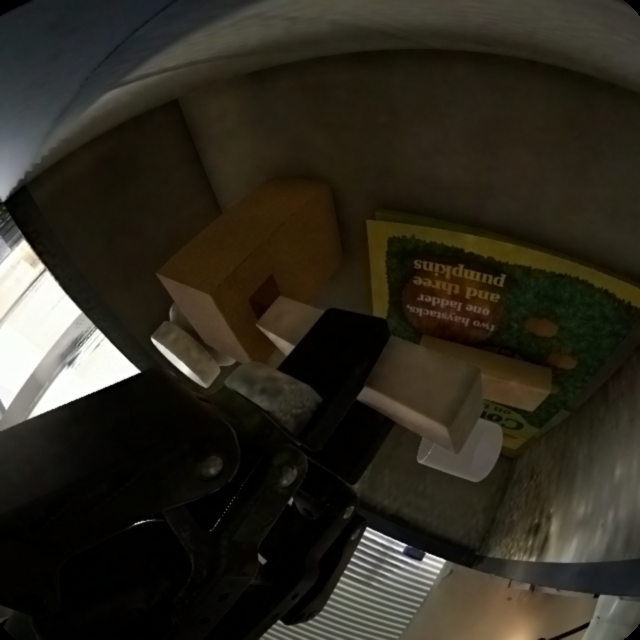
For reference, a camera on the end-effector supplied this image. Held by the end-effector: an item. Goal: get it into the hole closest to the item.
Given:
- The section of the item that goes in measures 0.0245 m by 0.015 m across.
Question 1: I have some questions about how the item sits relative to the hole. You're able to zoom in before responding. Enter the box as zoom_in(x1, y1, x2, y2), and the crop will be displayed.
zoom_in(150, 120, 530, 500)
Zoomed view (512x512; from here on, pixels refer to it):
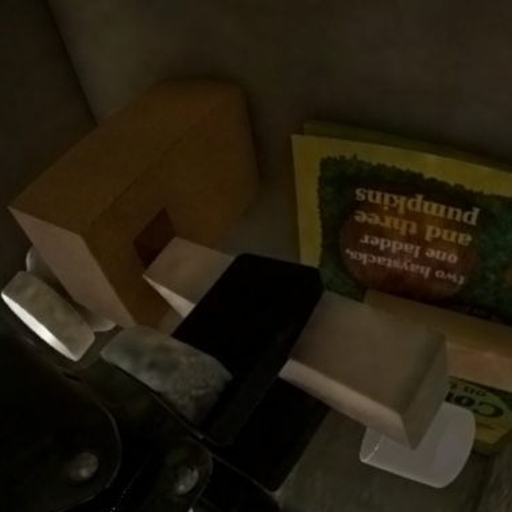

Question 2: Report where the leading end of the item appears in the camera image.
(181, 280)

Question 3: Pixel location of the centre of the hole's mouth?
(161, 252)

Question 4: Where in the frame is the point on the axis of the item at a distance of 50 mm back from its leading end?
(317, 347)

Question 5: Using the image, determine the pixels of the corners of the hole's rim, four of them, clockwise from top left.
(164, 205), (186, 261), (159, 295), (131, 242)

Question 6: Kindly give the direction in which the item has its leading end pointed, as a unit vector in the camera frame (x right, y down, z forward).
[-0.65, -0.26, 0.71]

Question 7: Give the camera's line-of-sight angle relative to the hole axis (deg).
54°

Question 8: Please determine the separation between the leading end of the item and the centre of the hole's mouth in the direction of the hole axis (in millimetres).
11 mm

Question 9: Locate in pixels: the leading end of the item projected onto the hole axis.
(189, 262)

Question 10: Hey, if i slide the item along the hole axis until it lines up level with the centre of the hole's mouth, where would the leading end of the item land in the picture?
(154, 270)

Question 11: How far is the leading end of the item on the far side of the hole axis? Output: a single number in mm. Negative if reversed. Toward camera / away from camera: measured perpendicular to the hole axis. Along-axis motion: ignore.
0

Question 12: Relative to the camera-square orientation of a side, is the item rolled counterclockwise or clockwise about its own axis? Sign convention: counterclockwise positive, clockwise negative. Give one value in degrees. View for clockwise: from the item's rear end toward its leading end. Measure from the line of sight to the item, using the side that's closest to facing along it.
-17

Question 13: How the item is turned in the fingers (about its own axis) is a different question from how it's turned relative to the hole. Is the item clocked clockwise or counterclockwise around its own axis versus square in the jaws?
Counterclockwise

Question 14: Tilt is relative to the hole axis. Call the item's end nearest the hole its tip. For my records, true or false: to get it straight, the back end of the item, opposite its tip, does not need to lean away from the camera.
False

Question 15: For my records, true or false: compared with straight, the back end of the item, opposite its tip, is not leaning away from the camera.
True

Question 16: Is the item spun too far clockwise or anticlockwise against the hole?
anticlockwise
